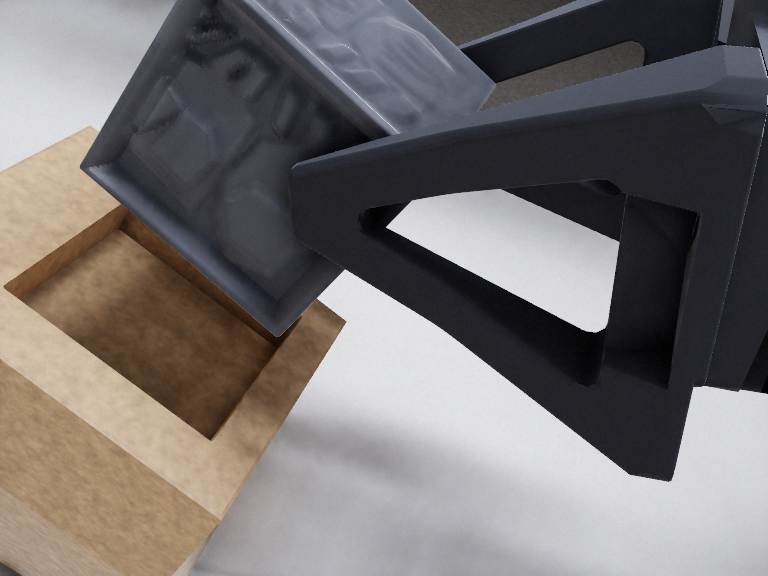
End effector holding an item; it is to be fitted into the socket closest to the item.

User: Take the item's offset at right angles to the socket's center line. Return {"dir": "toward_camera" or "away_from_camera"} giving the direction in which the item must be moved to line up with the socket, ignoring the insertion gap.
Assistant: {"dir": "toward_camera"}
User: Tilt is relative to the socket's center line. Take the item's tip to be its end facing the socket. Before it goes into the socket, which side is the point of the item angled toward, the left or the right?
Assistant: It's angled toward the left.
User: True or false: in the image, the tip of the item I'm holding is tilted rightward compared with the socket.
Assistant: False
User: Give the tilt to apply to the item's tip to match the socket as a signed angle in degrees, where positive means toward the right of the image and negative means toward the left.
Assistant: +4°
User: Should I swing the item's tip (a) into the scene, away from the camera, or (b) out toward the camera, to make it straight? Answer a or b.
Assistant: b
